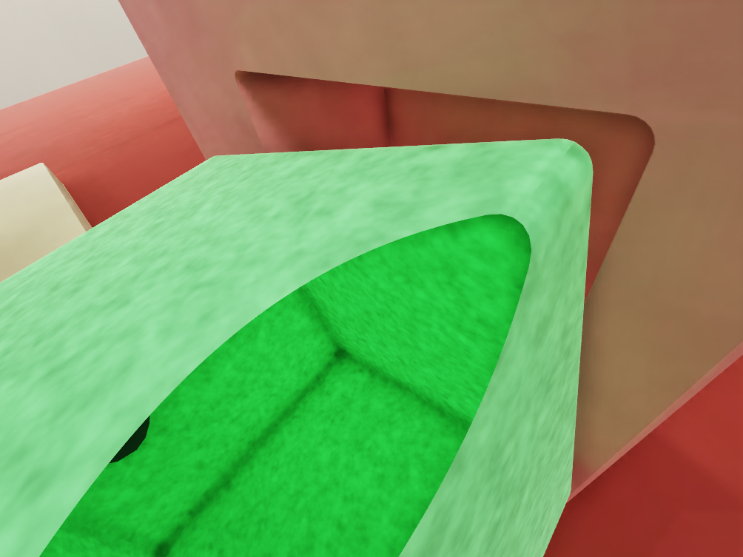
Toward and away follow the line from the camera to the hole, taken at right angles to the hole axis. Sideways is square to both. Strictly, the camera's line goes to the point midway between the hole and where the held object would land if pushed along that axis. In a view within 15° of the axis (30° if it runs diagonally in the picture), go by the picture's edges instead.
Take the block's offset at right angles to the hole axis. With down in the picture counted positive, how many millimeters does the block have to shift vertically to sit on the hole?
-5.7 mm

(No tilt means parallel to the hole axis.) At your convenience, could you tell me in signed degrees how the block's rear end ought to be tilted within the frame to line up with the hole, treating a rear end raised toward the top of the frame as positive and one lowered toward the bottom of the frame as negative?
+3.6°

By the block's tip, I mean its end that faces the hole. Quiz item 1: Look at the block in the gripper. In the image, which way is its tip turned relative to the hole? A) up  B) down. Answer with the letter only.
A

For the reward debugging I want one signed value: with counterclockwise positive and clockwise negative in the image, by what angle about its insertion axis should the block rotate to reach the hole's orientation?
-11.7°

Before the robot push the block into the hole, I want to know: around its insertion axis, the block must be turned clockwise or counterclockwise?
Clockwise

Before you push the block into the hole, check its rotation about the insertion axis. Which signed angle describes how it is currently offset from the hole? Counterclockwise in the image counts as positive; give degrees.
+11.7°
